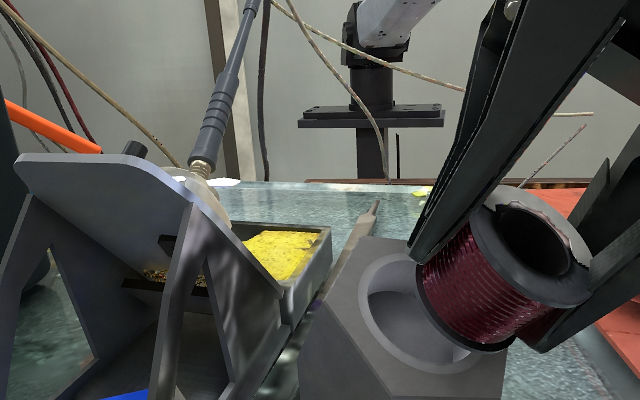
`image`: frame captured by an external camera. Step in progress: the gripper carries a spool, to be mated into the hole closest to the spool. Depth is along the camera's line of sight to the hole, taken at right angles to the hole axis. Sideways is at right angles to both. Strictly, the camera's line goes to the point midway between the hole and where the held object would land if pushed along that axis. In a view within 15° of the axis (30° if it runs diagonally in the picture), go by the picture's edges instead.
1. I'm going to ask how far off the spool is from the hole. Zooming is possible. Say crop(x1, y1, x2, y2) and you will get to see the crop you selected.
crop(290, 70, 620, 400)
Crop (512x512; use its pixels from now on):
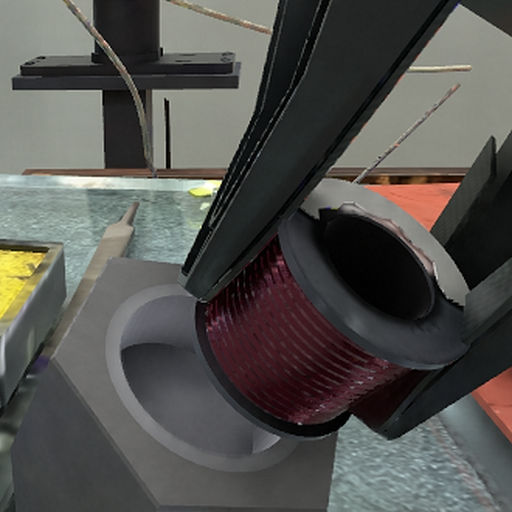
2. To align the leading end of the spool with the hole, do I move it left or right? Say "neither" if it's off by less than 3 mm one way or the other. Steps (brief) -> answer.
Leading end at [271, 350], hole at [207, 368]
Gap along the axis ≈ 9.4 mm
Pushed straight in, it lands at [247, 380]
Its miss has a component of 39.0 px right
Scale that way ≈ 6.08 px/mm
Offset = 39.0 / 6.08 = 6.4 mm
So: left
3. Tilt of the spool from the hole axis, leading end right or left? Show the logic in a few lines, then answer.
Leading end at [271, 350]
20 mm back along its center line: [351, 286]
If it were straight, that would be at [334, 273]
The difference has a component of 21.2 px right
At about 7.4 px/mm, that's 21.2 / 7.4 = 2.9 mm
Its tail end leans asin(2.9 / 20) = 8° that way, so its leading end points left
So: left
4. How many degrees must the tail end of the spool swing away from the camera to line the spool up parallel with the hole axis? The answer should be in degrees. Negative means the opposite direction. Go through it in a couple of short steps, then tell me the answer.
If it were straight, the spool would be seen about 47° from end-on
It's seen about 47° from end-on
Its tail end leans 47 - 47 = 0°
So: 0
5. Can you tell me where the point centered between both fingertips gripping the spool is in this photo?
[291, 349]
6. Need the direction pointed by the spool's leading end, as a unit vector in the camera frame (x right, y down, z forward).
[-0.35, 0.61, 0.71]
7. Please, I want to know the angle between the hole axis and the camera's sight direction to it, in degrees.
42°
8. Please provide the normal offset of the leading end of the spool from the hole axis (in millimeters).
7.4 mm
